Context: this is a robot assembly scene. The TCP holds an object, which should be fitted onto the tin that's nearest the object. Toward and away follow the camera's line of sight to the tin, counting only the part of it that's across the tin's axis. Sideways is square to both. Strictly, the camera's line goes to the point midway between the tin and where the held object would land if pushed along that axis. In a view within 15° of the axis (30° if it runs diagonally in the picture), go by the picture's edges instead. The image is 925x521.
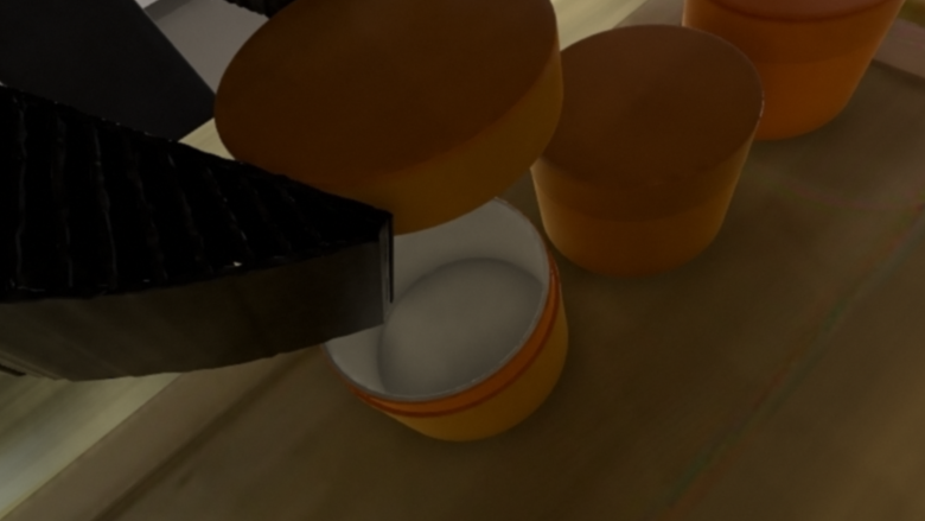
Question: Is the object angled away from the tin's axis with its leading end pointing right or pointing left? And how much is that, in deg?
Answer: 1° left
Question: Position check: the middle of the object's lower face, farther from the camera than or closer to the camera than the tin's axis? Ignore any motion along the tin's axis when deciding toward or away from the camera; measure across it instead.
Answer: farther
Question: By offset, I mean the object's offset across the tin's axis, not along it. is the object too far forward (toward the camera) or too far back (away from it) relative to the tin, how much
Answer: too far back, 13.7 mm
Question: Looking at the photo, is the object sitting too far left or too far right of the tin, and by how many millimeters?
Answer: Too far right, 11.5 mm
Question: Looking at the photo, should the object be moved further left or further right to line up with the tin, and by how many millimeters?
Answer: Further left, 11.5 mm
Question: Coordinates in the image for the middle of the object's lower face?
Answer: [408, 113]
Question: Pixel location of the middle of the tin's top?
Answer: [429, 283]
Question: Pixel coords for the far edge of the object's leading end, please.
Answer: [363, 41]
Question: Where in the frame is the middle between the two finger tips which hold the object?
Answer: [455, 148]
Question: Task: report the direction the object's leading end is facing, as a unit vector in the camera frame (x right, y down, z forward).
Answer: [0.15, 0.45, 0.88]
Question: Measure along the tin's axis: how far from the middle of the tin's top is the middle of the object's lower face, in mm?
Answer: 25.6 mm
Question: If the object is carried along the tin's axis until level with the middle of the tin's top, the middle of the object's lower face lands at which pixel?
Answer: [454, 213]
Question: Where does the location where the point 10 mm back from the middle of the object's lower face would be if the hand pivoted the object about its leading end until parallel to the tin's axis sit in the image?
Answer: [382, 55]
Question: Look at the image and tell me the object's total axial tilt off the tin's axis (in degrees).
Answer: 1
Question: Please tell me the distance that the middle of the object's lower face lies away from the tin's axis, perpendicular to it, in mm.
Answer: 17.9
